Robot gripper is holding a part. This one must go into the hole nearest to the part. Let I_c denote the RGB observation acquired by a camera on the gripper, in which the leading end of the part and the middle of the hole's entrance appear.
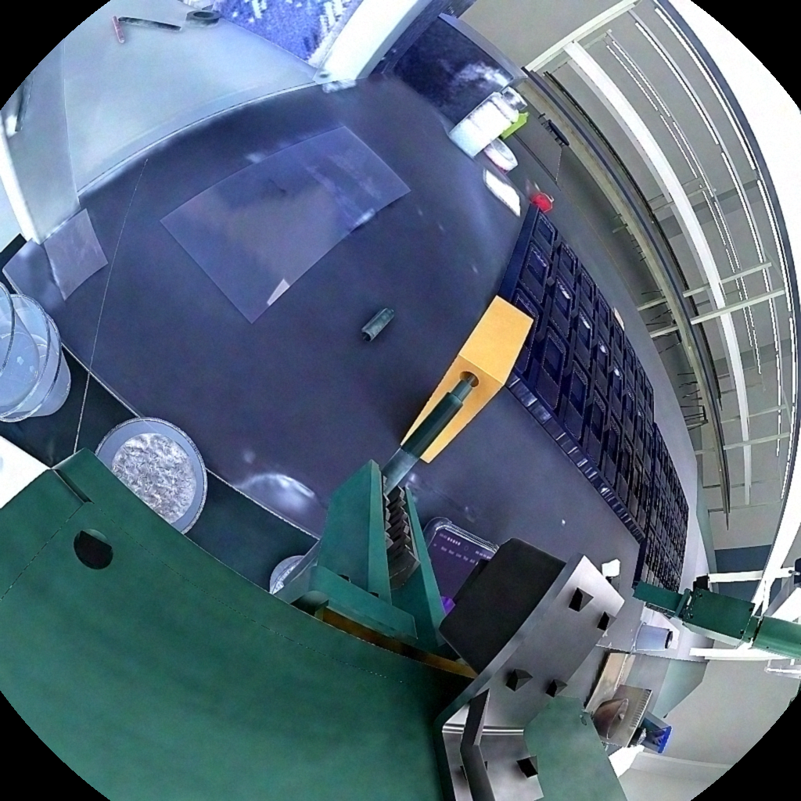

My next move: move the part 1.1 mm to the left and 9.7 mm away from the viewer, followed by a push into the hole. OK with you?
No. Tilt the part's rear end 8° to the right and 21° toward the viewer, pivoting on its leading end. Then make that move, and slide it straight in.

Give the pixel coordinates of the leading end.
(473, 375)

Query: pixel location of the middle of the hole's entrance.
(469, 379)

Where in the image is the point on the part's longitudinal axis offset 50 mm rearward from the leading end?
(400, 463)

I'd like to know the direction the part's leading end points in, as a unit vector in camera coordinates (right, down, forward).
[0.65, -0.74, 0.16]

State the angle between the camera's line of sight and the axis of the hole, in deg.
49°

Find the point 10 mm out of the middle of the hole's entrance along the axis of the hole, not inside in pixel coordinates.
(460, 393)

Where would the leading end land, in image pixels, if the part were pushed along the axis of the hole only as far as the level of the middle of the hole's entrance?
(478, 368)

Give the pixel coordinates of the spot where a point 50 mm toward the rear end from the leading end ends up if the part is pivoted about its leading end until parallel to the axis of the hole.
(420, 465)

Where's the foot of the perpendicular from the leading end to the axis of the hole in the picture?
(464, 386)

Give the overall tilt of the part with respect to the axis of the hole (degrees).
23°
